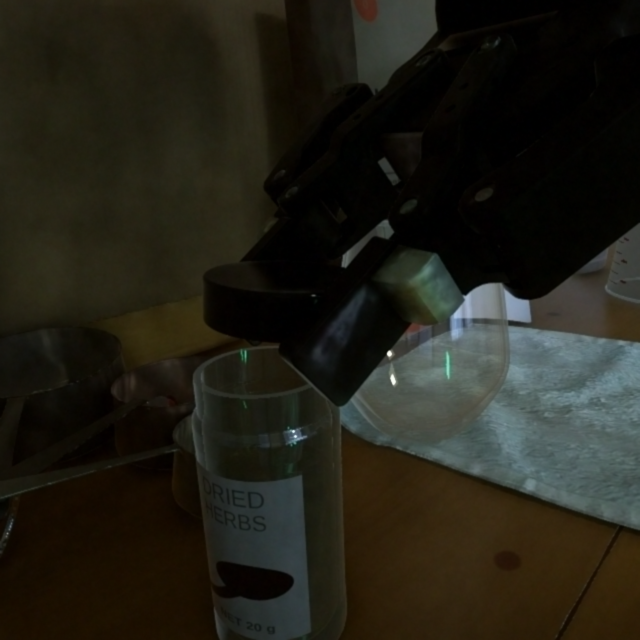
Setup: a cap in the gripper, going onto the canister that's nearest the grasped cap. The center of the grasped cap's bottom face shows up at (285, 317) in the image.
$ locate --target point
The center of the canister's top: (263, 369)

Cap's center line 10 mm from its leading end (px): (286, 281)
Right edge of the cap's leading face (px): (364, 318)
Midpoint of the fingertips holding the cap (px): (260, 354)
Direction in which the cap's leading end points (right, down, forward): [-0.04, 0.96, 0.28]
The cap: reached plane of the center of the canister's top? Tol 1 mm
No
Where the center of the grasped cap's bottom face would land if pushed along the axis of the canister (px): (288, 365)
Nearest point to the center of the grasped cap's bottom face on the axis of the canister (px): (259, 321)
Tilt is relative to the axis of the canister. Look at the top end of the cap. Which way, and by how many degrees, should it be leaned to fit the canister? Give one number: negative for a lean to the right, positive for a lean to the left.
+5°
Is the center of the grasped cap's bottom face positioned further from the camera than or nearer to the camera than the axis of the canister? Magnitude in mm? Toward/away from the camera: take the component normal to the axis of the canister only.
Further, 1.5 mm
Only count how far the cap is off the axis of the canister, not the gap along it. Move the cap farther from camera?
No
